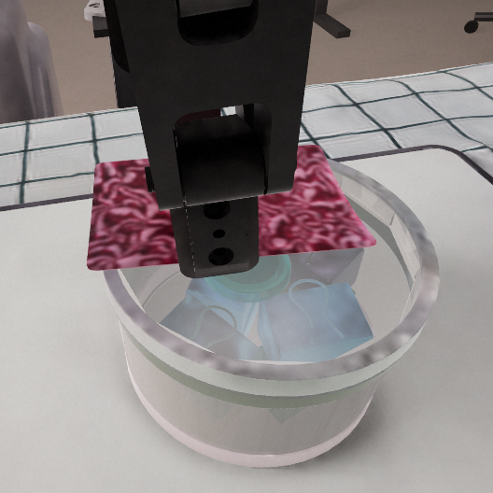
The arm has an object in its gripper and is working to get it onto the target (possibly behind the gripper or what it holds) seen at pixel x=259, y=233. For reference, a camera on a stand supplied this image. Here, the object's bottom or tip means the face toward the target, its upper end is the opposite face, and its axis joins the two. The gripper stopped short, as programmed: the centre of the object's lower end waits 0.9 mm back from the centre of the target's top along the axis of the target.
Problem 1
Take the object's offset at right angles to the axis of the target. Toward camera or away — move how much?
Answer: 11.3 mm toward the camera.
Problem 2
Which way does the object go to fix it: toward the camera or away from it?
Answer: Toward the camera, 11.3 mm.
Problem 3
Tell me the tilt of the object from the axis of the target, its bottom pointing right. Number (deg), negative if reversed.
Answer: -0.5
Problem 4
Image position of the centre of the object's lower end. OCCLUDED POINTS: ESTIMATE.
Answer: (218, 206)
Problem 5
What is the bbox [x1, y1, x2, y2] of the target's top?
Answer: [99, 147, 438, 377]
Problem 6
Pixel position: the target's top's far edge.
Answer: (260, 146)
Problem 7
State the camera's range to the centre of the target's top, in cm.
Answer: 15.6 cm
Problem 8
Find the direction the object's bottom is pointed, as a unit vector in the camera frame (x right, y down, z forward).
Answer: [0.05, 0.78, 0.63]
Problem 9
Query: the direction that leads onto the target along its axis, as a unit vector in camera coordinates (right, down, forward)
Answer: [0.06, 0.78, 0.62]
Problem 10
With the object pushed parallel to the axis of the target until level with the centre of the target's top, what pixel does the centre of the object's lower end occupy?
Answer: (218, 208)
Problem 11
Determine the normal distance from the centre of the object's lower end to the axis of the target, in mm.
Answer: 17.9
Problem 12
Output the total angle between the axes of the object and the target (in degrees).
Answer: 0.5
